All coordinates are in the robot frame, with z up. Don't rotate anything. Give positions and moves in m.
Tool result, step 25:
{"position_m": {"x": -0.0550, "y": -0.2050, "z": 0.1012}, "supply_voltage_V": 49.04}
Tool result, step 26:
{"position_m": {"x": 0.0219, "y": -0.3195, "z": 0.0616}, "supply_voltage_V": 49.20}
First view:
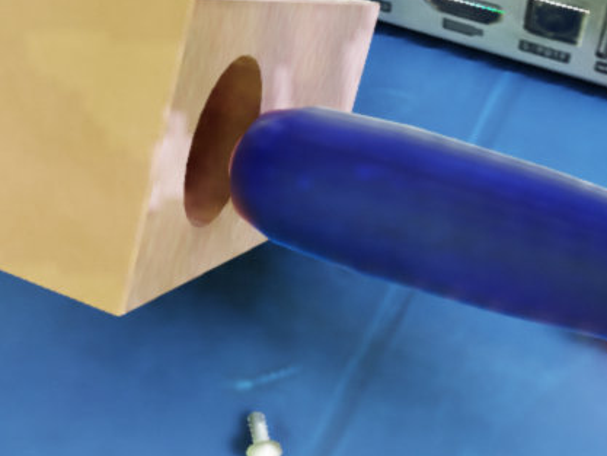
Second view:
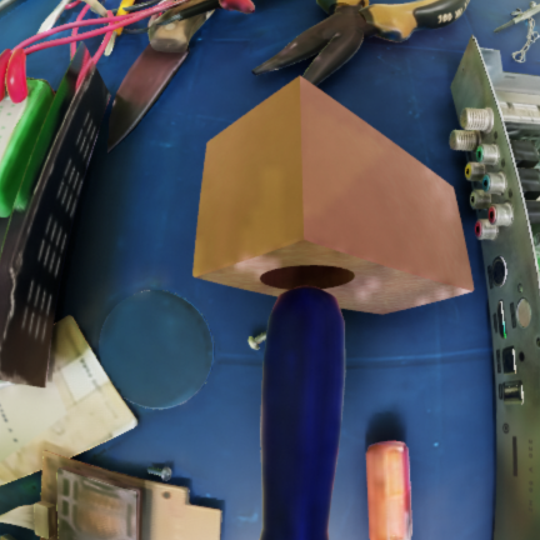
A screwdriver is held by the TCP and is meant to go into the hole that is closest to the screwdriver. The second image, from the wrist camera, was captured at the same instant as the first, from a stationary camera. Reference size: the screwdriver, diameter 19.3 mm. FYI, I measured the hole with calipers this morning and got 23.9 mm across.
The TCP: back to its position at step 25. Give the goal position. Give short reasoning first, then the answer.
Now at {"x": 0.0219, "y": -0.3195, "z": 0.0616}
Move by {"x": -0.0769, "y": 0.1145, "z": 0.0396}
x: 0.0219 - 0.0769 = -0.0550
y: -0.3195 + 0.1145 = -0.2050
z: 0.0616 + 0.0396 = 0.1012
So: {"x": -0.0550, "y": -0.2050, "z": 0.1012}
